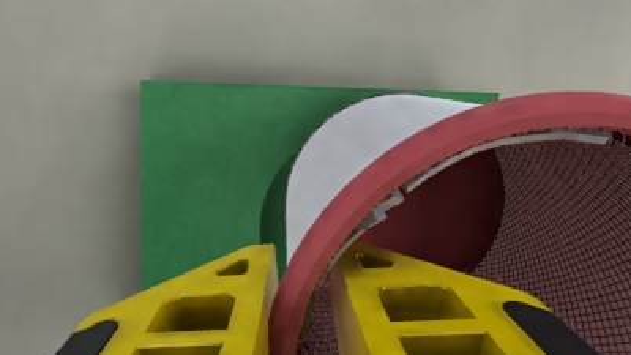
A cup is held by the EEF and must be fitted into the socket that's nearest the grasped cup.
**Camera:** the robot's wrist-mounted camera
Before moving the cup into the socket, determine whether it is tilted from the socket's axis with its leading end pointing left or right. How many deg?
right, 11°
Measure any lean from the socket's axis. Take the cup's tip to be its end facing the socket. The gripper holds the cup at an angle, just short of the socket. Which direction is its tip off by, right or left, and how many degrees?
Right, 11 degrees
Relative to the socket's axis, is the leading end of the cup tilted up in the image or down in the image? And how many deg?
up, 3°
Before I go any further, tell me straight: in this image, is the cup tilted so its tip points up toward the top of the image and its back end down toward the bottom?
Yes
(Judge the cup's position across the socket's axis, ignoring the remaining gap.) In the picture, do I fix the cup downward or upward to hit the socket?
Fix it downward in the picture.
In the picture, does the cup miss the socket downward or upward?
It misses upward in the picture.
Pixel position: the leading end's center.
(393, 202)
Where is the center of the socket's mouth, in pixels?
(356, 224)
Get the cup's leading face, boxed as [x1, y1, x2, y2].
[284, 92, 503, 303]
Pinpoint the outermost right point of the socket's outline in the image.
(446, 218)
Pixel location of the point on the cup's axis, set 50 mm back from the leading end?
(443, 259)
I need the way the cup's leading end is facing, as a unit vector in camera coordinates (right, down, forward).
[-0.01, -0.18, 0.98]
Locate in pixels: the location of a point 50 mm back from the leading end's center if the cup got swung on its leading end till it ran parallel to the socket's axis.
(479, 249)
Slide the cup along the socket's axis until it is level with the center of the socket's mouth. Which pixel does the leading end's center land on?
(361, 184)
